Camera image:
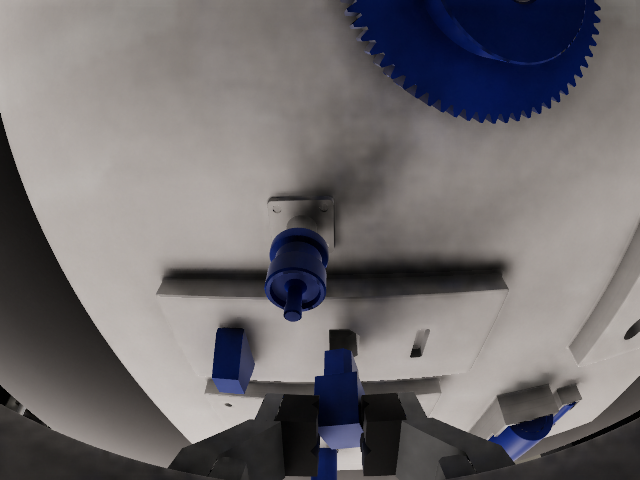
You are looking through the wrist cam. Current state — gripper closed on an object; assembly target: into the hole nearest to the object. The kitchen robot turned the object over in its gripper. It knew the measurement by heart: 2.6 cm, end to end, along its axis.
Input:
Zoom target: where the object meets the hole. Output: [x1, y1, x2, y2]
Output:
[250, 290, 430, 470]
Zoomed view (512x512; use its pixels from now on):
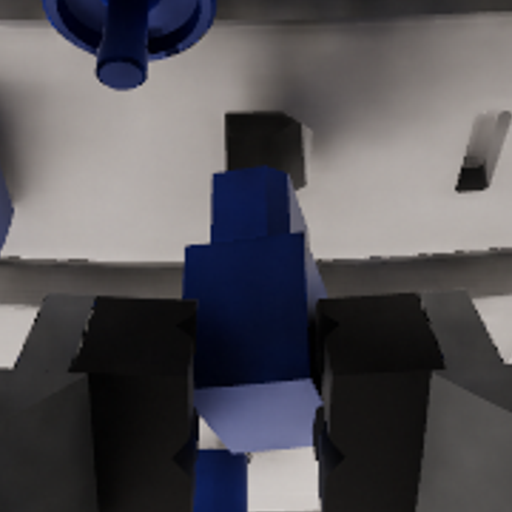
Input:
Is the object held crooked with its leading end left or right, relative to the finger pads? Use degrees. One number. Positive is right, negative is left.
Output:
0
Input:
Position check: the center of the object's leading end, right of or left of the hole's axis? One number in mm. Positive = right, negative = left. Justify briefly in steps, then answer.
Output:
Leading end at (264, 207), hole at (264, 159)
Gap along the axis ≈ 8.0 mm
Pushed straight in, it lands at (262, 152)
Its miss has a component of 1.7 px left
Scale that way ≈ 8.3 px/mm
Offset = 1.7 / 8.3 = 0.2 mm
Answer: -0.2
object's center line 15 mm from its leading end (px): (266, 323)
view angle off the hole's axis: 54°
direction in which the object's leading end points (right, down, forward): [0.03, -0.59, 0.81]
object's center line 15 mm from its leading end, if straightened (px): (267, 322)
